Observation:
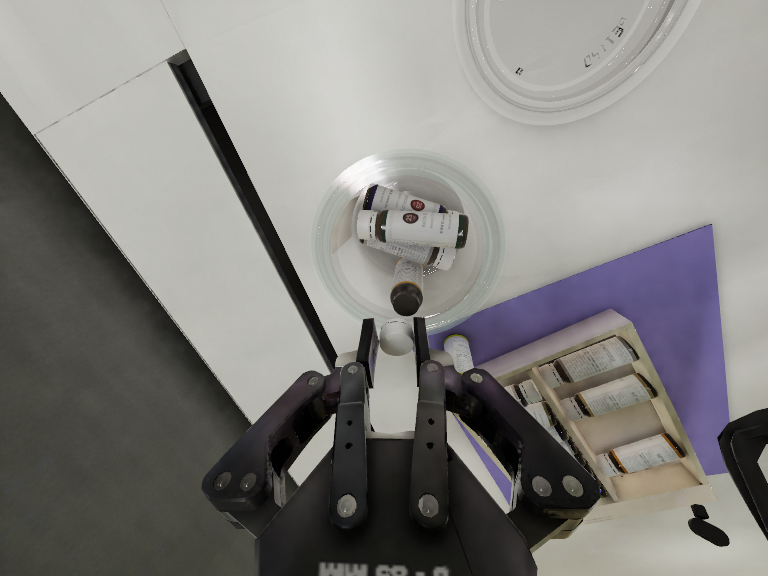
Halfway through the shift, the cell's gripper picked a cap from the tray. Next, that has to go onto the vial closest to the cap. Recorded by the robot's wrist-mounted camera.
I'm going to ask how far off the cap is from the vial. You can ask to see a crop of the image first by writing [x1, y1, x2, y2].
[350, 300, 450, 400]
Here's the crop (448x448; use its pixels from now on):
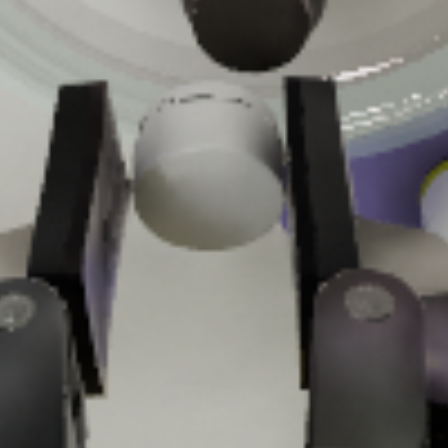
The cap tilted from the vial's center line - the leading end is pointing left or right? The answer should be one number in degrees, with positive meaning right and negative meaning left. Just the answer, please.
-5
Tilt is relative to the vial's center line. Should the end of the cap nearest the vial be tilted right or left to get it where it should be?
right
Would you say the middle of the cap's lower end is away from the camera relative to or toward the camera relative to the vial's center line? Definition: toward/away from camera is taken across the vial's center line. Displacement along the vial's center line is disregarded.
away
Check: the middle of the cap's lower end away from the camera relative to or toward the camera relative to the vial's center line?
away
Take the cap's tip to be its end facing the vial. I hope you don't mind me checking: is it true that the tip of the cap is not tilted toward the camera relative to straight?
No
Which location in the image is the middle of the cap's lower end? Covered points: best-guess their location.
(208, 132)
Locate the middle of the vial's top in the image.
(250, 24)
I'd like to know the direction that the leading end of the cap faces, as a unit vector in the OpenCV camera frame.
[0.03, -0.59, 0.81]
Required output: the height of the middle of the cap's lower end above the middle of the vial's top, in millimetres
16.9 mm
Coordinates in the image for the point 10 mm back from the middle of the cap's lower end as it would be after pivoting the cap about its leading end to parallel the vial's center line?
(203, 175)
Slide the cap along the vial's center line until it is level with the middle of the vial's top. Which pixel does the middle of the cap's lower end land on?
(217, 70)
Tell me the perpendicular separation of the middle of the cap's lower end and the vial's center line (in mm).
10.2 mm
